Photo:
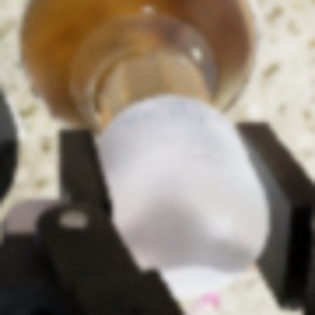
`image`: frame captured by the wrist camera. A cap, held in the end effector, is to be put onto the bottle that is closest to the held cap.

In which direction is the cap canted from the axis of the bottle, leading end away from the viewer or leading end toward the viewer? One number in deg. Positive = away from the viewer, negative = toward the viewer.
3

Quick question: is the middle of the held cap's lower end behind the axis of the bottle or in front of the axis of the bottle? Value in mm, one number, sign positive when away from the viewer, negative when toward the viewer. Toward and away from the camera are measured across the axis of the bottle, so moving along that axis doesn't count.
0.4
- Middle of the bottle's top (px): (163, 146)
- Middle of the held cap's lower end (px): (167, 165)
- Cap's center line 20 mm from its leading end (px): (180, 216)
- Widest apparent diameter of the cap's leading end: 150 px
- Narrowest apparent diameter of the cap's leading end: 134 px
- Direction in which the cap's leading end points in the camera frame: [0.04, -0.37, 0.93]
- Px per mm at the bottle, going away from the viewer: 4.1
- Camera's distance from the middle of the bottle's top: 17.4 cm
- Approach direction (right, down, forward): [0.05, -0.42, 0.91]
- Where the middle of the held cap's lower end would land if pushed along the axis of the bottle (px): (164, 147)
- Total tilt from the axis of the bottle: 3°
